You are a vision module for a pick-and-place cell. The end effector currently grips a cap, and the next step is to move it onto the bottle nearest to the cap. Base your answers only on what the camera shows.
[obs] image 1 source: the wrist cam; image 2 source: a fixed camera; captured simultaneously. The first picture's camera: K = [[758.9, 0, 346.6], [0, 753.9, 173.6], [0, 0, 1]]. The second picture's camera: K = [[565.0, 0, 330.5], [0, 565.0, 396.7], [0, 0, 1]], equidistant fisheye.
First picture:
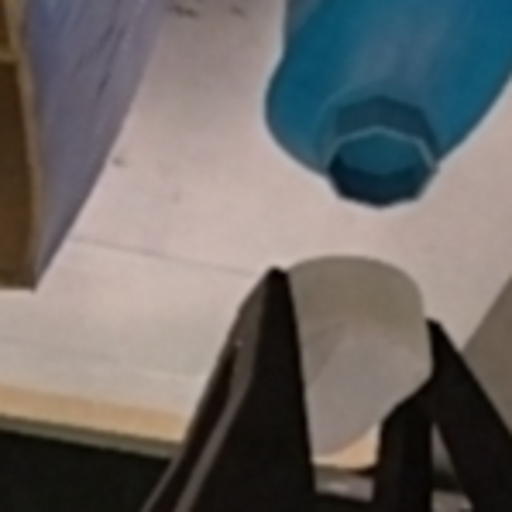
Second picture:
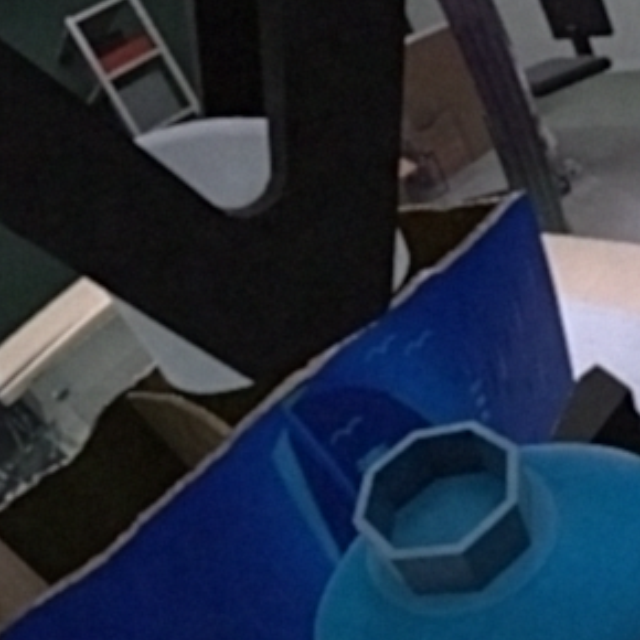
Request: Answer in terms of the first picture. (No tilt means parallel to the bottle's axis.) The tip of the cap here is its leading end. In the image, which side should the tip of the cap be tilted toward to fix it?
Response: Right
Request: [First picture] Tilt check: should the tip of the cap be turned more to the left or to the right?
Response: right
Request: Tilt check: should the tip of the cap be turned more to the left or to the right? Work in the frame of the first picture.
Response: right
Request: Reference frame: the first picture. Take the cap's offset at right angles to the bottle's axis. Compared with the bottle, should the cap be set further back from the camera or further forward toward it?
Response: Further forward
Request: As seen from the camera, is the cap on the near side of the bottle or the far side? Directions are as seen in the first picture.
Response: far
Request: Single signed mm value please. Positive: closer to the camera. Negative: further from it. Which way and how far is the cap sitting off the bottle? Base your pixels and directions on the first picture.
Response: -3.1
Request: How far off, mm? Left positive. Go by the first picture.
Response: 6.1 mm
